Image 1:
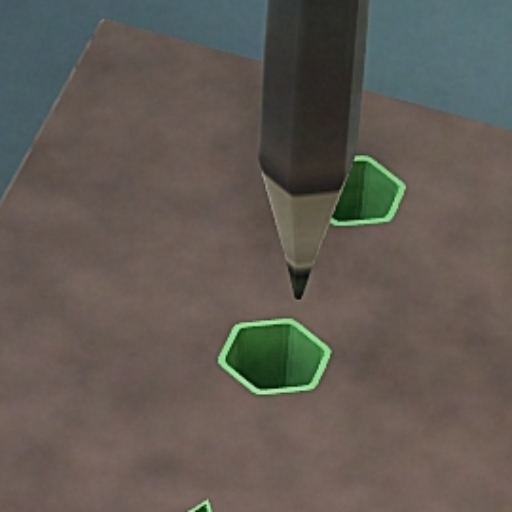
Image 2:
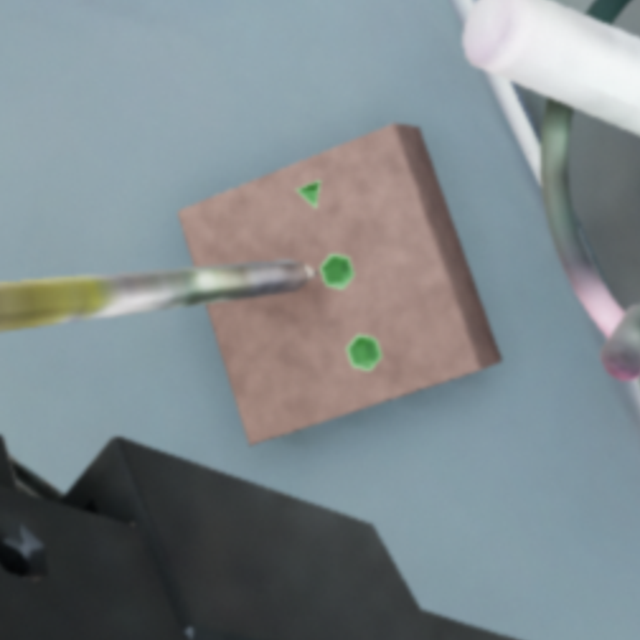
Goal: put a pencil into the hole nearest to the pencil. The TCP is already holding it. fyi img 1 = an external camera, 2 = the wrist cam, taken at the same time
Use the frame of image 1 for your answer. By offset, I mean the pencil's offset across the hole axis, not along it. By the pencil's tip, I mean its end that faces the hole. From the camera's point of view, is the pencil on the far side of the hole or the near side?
The near side

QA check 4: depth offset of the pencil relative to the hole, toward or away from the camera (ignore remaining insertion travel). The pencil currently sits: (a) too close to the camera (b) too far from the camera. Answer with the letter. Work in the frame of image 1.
a

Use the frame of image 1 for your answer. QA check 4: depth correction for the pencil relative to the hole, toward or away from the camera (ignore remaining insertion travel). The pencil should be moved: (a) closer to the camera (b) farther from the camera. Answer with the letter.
b

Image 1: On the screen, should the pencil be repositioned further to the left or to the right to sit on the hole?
It should be repositioned further to the left.

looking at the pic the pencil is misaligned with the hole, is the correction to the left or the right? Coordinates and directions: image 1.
to the left

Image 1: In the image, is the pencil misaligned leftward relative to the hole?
No
